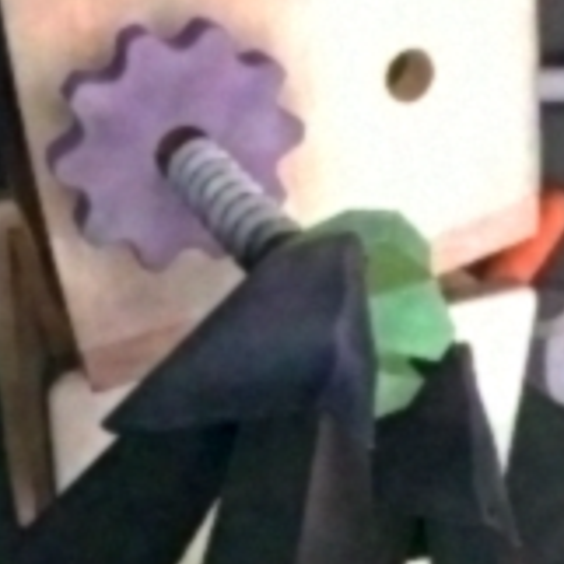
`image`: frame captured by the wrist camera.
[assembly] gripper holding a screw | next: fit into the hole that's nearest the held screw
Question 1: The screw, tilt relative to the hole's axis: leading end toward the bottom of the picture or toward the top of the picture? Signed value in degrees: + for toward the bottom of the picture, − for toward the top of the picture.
-9
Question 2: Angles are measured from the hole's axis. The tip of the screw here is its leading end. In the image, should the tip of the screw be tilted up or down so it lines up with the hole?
down
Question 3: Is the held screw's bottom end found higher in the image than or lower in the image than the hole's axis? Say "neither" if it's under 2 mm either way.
Higher
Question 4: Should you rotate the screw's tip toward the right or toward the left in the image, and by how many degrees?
Toward the right, 6°
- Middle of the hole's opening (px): [184, 154]
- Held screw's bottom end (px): [192, 161]
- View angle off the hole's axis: 28°
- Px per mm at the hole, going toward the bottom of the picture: 4.6
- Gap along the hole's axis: 16.7 mm
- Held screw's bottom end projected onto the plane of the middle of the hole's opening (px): [164, 131]
